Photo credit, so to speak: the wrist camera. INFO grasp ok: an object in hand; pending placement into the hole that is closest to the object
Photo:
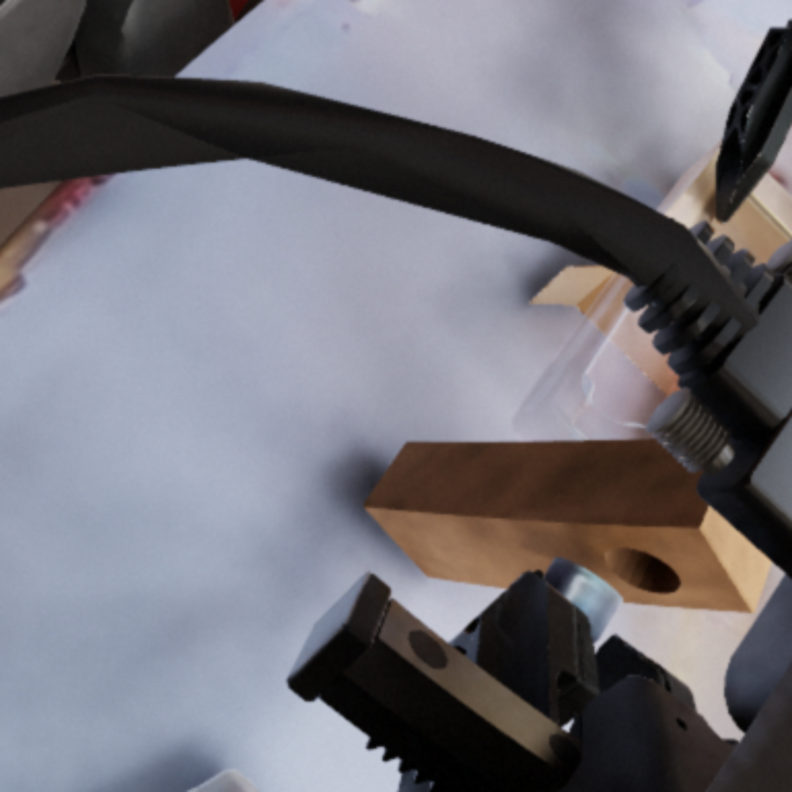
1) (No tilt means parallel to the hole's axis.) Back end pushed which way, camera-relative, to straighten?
Toward the camera.

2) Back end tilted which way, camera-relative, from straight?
Away from the camera.

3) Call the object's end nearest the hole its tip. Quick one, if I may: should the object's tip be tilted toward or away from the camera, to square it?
Away

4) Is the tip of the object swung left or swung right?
It's swung right.

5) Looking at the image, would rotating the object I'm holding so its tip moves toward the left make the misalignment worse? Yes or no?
No

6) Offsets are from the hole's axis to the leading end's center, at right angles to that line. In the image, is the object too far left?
Yes
